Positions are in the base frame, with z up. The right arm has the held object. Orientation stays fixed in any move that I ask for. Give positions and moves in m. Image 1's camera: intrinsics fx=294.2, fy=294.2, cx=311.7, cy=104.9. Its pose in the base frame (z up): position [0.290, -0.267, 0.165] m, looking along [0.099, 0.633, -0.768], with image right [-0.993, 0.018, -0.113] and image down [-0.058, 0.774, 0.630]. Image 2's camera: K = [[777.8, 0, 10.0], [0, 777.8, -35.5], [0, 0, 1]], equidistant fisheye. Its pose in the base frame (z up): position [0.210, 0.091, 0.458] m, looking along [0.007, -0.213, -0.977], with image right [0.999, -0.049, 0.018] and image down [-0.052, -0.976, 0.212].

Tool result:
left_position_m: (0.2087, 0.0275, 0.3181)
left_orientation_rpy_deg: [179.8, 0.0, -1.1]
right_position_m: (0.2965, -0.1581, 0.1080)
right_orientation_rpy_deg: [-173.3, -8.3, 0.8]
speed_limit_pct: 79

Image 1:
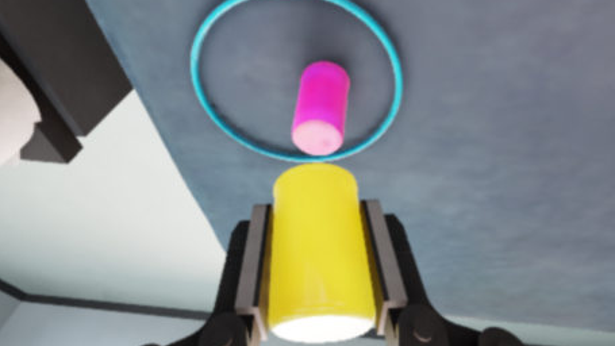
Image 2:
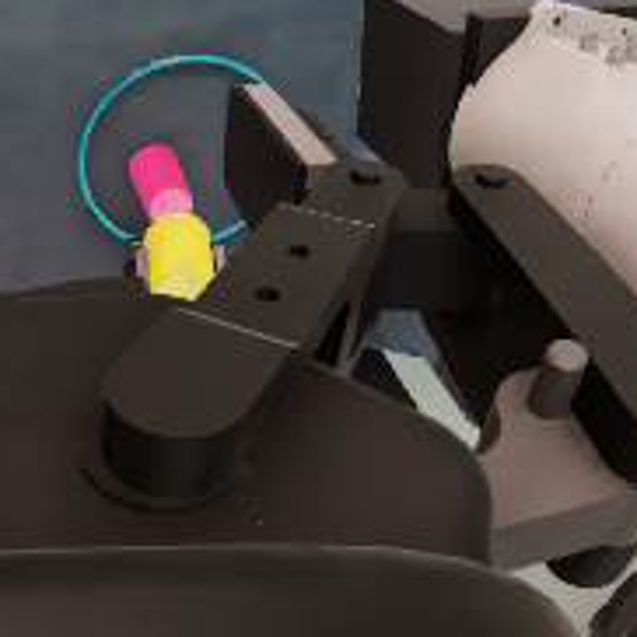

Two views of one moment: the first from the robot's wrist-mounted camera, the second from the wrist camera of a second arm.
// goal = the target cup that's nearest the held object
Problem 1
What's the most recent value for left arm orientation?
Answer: [179.8, 0.0, -1.1]
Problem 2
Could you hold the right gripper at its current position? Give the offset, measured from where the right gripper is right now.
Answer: (0.0000, 0.0000, 0.0000)
